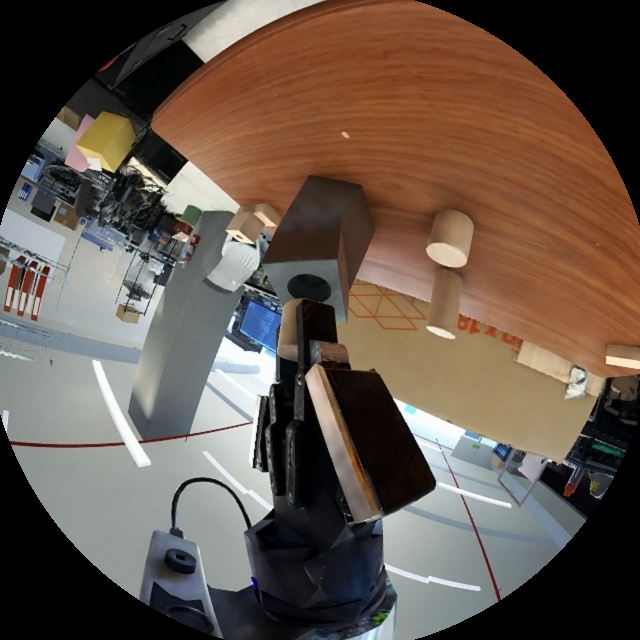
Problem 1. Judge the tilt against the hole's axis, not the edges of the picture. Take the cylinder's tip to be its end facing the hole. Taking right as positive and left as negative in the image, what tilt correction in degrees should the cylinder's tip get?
5°
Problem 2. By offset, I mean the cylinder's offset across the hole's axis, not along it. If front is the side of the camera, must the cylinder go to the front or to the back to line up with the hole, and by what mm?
To the front, 5.1 mm.
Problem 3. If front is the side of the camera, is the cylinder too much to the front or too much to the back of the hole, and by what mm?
Too much to the back, 5.1 mm.
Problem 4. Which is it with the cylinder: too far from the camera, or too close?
Too far from the camera, 5.1 mm.
